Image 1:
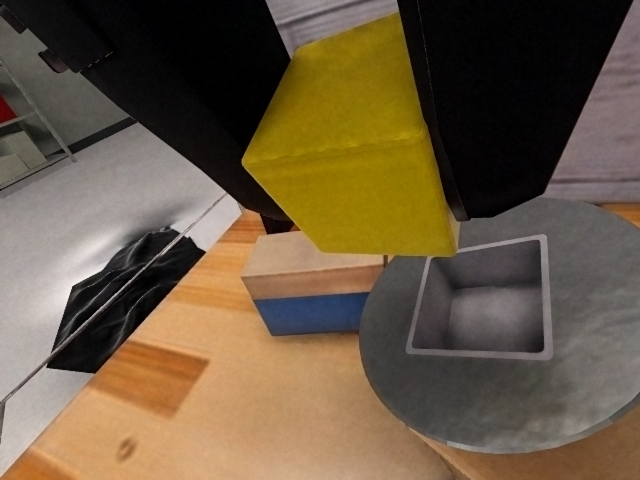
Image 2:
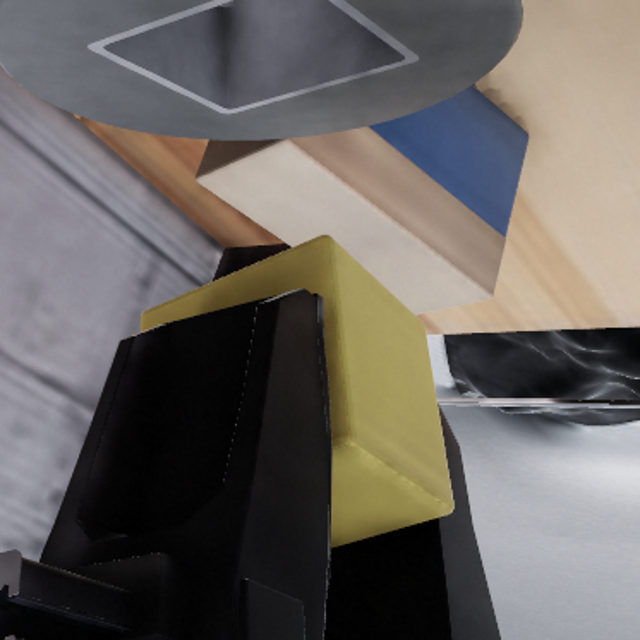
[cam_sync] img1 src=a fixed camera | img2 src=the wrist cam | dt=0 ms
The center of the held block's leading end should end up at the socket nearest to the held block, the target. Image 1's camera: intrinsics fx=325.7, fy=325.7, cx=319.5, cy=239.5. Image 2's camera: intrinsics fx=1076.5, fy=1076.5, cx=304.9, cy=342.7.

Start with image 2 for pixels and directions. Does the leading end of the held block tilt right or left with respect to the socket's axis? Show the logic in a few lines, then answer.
Leading end at [286, 316]
10 mm back along its center line: [291, 380]
If it were straight, that would be at [289, 389]
The difference has a component of 2.2 px right
At about 7.54 px/mm, that's 2.2 / 7.54 = 0.3 mm
Its rear end leans asin(0.3 / 10) = 2° that way, so its leading end points left
So: Left

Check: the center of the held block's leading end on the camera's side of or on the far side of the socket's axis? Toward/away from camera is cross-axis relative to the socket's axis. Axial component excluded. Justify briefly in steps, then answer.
Image 2: leading end at [286, 316], socket at [258, 53]
Image 1: leading end at [394, 196], socket at [474, 294]
Let g be the gap along the axis, d the offset away from image 2's camera, and s the offset to the right in image 2
s ≈ 2.1 mm
In image 2 it looks 34.5 mm out along the axis: 0.91 g + 0.4 d = 34.5
In image 1 it looks -2.2 mm across the axis (right is positive): -0.44 d - 0.9 s = -2.2
Solving: g = 37.6 mm, d = 0.7 mm
So: Far side

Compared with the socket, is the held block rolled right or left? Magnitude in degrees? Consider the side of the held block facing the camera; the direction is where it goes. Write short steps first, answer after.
Across its leading end, its midline runs from [199, 350] to [381, 278]
Matched to the socket, that would run from [200, 351] to [379, 276]
So it's rolled about 2° right
So: Right, 2 degrees

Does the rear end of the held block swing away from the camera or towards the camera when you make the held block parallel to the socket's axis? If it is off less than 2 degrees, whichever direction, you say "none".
Away
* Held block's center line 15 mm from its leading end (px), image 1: [371, 145]
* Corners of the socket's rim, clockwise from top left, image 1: [431, 257], [540, 238], [544, 353], [410, 348]
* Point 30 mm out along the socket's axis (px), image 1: [419, 214]
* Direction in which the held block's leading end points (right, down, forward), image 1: [0.44, 0.51, 0.74]
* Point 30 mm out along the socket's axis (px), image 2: [268, 262]
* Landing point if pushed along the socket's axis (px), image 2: [273, 55]
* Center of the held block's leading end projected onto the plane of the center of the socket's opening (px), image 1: [467, 298]

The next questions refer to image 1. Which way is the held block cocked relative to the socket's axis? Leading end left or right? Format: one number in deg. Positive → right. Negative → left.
-8

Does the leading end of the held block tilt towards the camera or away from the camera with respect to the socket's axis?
Away

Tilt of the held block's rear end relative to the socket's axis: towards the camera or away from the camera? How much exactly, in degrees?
Towards, 21 degrees
